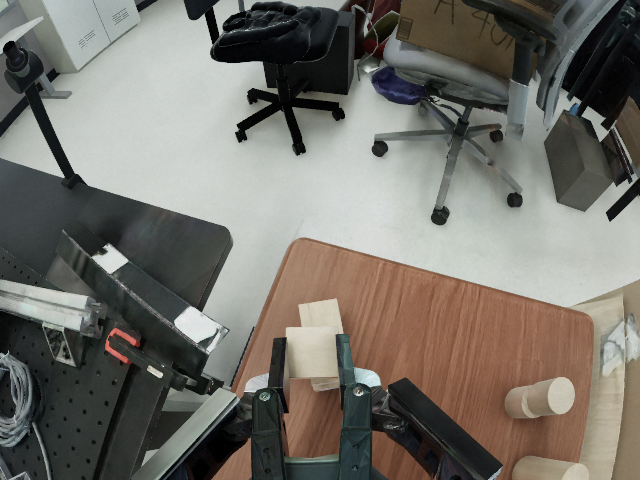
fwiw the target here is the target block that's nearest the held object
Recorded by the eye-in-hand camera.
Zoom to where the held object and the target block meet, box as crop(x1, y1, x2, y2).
crop(270, 300, 380, 410)
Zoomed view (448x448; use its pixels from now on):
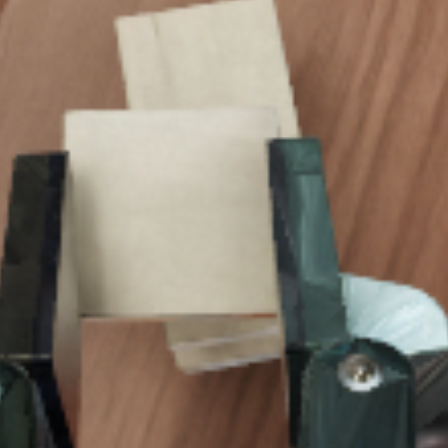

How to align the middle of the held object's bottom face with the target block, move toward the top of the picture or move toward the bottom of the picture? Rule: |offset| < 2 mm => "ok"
up

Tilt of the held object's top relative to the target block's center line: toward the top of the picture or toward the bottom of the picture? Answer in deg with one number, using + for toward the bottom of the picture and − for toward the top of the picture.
1

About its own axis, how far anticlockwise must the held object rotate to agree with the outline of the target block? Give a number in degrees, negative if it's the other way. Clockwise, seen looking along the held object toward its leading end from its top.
1

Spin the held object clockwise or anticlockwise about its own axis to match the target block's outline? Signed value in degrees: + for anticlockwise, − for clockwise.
1
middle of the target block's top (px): [174, 205]
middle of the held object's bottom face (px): [178, 223]
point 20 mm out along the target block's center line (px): [167, 182]
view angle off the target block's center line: 10°

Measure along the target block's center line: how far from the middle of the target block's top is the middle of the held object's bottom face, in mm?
Unclear when looking along the axis: roughly 0 to 13 mm. A side view would settle it.
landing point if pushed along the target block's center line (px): [180, 229]
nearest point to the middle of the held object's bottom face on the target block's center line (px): [172, 199]
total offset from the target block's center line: 3.9 mm
